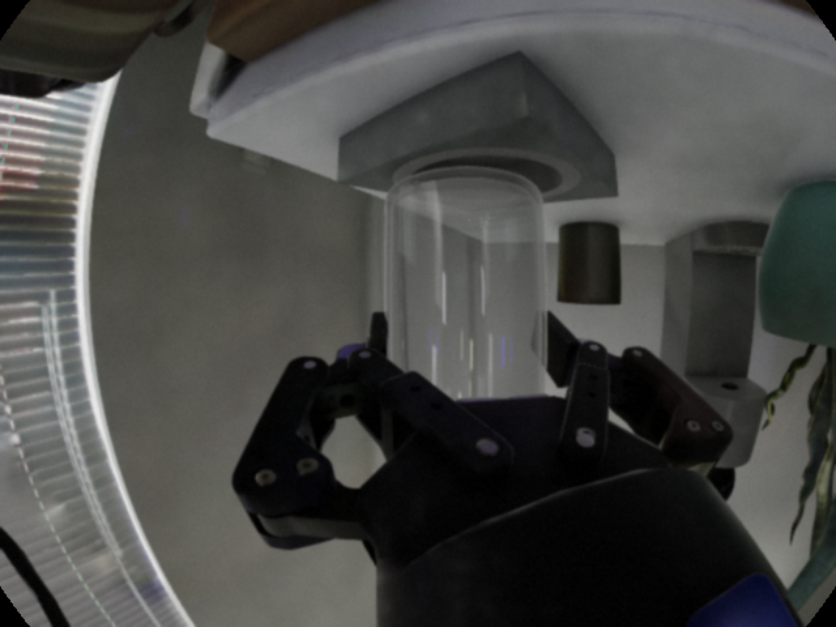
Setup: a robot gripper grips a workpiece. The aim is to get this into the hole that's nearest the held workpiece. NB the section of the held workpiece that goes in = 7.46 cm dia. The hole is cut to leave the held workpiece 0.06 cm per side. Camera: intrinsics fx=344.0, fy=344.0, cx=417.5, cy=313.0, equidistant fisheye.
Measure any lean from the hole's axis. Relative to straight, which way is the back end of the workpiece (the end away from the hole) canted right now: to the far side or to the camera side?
Camera side
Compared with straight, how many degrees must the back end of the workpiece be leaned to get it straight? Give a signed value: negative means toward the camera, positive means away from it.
+4°
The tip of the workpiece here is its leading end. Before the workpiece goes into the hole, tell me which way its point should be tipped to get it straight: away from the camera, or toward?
Toward
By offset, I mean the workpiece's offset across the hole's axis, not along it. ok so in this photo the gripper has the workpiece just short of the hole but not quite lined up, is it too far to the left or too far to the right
too far to the left
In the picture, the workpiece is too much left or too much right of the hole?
Too much left
